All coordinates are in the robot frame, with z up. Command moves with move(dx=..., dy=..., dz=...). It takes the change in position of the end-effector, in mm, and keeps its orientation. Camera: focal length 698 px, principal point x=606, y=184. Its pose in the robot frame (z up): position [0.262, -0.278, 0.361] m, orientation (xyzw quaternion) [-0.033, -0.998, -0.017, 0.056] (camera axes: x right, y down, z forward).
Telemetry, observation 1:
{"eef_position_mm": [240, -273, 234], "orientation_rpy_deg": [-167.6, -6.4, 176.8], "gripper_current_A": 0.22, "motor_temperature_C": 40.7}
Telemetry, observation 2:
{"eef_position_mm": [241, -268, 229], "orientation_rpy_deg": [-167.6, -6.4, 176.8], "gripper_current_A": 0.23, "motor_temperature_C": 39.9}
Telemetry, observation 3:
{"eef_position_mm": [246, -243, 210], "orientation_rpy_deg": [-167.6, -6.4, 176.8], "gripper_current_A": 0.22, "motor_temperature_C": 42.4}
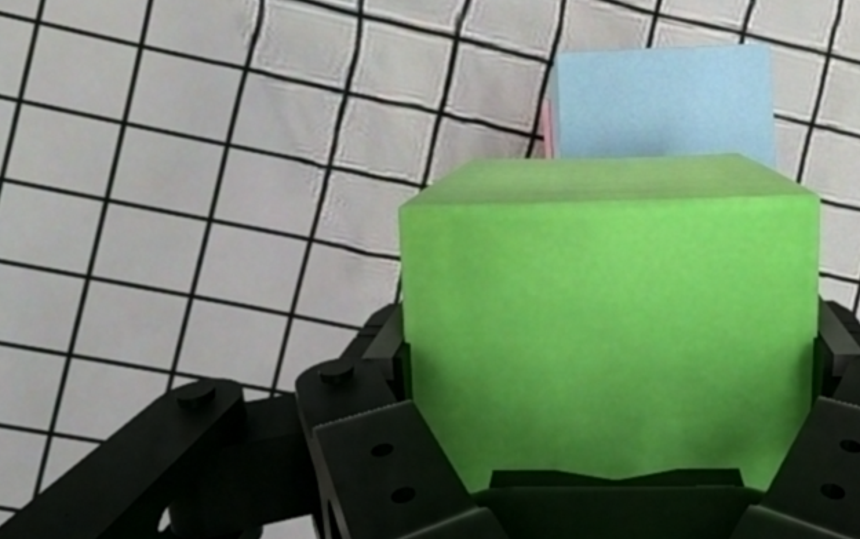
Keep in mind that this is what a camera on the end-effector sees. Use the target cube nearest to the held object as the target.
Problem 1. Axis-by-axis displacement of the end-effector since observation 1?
[6, 30, -24]

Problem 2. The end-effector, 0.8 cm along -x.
move(dx=-8, dy=0, dz=0)

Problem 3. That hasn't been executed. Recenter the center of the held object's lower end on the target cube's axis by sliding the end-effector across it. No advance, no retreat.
move(dx=-26, dy=-33, dz=0)
